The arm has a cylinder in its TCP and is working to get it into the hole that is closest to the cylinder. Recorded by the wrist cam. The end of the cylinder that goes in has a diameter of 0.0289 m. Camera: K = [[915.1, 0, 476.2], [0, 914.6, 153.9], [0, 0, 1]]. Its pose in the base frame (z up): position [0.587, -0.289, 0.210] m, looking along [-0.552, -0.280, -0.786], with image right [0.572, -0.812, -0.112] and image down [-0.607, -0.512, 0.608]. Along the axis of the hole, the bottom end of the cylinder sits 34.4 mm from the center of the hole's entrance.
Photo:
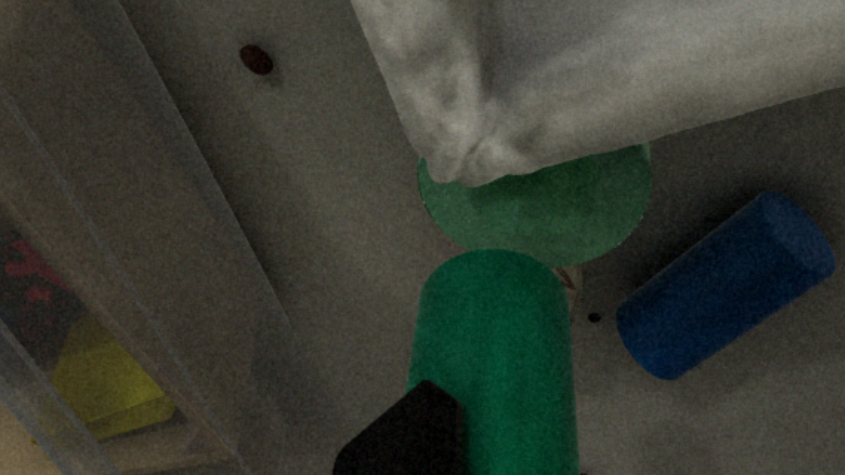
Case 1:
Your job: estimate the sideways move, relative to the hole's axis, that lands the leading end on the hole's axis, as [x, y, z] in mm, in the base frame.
[4.8, -3.0, 0.0]

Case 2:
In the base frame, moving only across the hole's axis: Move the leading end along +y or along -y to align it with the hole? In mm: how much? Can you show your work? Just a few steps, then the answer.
Move right ≈ 5.0 mm, along [0.53, -0.85, 0.00]
Move to the far side ≈ -2.5 mm, along [-0.85, -0.53, 0.00]
y: 5.0 × -0.85 + -2.5 × -0.53 = -2.9 mm
Answer: -y, 2.9 mm

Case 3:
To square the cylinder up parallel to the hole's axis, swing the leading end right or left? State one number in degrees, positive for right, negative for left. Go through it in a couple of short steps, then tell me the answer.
Leading end at (493, 307)
30 mm back along its center line: (489, 427)
If it were straight, that would be at (476, 440)
The difference has a component of 12.1 px right
At about 6.07 px/mm, that's 12.1 / 6.07 = 2.0 mm
Its rear end leans asin(2.0 / 30) = 4° that way, so its leading end points left
Answer: 4

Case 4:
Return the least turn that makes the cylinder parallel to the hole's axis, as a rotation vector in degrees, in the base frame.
[0, -8, 0]

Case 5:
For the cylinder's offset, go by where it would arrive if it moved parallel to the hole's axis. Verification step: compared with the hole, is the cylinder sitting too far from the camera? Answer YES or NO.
YES

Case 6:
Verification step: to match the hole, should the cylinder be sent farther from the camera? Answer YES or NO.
NO

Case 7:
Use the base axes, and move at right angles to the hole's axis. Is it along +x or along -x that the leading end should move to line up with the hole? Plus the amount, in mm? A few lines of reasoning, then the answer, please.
Move right ≈ 5.0 mm, along [0.53, -0.85, 0.00]
Move to the far side ≈ -2.5 mm, along [-0.85, -0.53, 0.00]
x: 5.0 × 0.53 + -2.5 × -0.85 = 4.8 mm
Answer: +x, 4.8 mm

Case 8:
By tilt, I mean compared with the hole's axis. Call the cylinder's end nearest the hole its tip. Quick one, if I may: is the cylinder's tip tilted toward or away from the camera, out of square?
Away

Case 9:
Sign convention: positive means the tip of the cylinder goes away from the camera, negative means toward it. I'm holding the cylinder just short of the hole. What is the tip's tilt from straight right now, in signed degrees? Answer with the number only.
7

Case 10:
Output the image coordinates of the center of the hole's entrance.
(532, 186)

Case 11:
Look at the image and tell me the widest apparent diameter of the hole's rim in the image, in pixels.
136 px

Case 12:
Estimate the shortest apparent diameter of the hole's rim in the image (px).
104 px

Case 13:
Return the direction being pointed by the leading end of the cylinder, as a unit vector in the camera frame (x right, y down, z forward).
[0.04, -0.51, 0.86]

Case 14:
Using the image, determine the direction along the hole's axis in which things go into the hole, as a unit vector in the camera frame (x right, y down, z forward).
[0.11, -0.61, 0.79]

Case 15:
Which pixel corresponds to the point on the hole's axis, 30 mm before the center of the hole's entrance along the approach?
(522, 285)

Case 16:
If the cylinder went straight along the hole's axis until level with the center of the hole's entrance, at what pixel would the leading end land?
(508, 192)

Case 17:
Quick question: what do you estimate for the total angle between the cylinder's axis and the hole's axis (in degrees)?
8°
